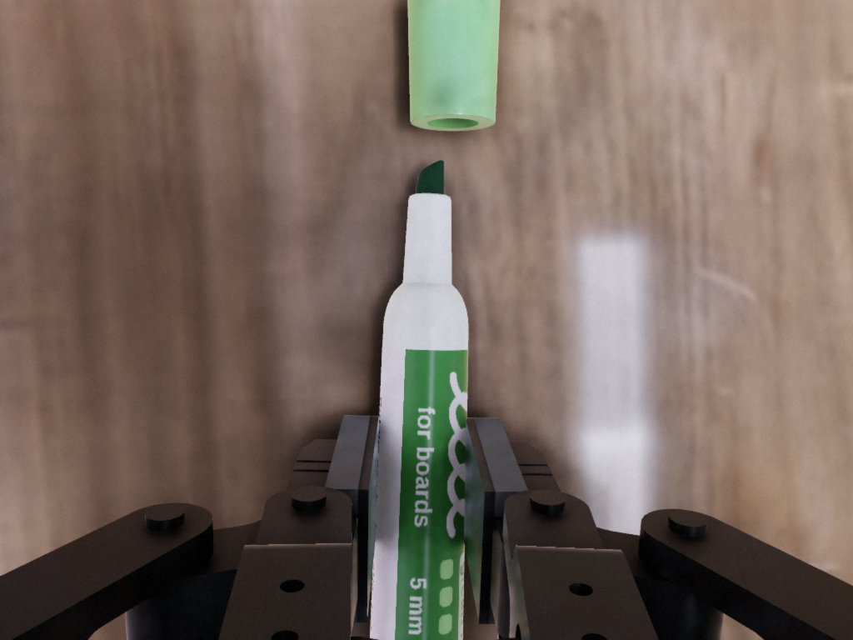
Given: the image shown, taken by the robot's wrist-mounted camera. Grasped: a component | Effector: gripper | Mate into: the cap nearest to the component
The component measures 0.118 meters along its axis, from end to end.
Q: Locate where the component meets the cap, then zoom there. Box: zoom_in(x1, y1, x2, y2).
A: zoom_in(300, 100, 580, 380)
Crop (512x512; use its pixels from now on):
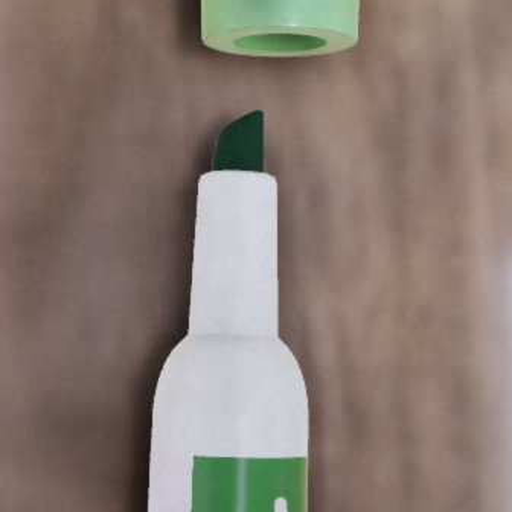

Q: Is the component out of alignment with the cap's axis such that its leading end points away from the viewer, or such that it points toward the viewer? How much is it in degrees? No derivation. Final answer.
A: 1 degree away

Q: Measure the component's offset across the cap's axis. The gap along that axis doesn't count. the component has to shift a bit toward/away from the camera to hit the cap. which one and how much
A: toward, 1.5 mm

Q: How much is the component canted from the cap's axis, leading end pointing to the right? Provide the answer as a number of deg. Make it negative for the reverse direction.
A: 1

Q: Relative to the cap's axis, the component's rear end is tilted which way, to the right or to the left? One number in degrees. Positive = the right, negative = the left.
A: -1
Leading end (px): x=248, y=110
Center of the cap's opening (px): x=279, y=42
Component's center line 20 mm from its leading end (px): x=242, y=306
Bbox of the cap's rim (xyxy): [232, 33, 327, 51]
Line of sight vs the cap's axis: 79 degrees
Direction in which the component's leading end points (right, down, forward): [0.03, -1.00, -0.02]
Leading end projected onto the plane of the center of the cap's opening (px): x=248, y=45
